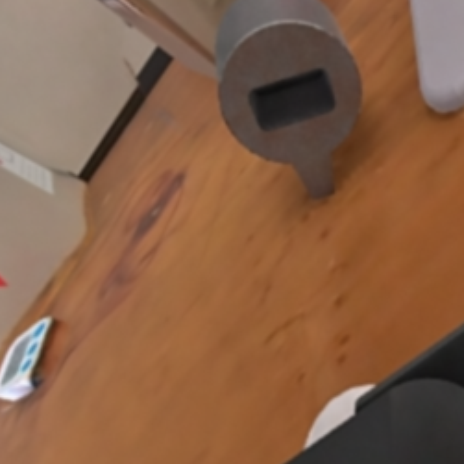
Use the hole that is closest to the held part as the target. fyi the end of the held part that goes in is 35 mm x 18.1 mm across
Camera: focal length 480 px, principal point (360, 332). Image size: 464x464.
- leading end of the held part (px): (341, 399)
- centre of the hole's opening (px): (292, 101)
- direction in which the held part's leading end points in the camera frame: [-0.49, -0.78, 0.38]
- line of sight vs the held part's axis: 73°
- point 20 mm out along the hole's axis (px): (298, 123)
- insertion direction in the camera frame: [-0.21, -0.78, 0.59]
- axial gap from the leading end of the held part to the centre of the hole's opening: 155.7 mm
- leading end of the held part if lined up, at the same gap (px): (369, 391)
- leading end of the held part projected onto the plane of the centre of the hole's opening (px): (276, 105)
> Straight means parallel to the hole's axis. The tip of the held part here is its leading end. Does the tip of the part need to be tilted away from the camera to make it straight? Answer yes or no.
yes
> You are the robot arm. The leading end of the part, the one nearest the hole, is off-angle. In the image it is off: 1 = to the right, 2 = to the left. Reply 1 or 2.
2
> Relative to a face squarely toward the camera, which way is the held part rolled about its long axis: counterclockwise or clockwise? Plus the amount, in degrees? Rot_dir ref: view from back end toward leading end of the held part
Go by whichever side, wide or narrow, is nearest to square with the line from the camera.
27° clockwise
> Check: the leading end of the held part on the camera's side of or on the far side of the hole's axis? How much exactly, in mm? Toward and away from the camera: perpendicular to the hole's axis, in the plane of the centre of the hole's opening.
0.6 mm to the far side
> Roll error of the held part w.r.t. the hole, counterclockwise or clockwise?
clockwise
